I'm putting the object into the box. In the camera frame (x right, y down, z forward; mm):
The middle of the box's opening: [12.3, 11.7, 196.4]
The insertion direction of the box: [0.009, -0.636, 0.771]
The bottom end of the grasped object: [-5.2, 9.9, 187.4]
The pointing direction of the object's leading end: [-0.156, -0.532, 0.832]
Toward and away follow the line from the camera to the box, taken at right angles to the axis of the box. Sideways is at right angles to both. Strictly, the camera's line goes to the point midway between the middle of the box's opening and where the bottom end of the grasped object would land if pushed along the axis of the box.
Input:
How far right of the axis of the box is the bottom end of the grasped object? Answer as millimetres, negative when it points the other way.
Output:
-17.4

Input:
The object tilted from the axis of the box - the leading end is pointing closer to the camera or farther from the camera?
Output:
Farther

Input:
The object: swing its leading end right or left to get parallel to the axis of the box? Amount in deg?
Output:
Right, 10 degrees

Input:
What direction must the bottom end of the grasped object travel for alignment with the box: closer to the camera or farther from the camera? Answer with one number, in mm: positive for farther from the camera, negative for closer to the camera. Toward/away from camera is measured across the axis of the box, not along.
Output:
7.4
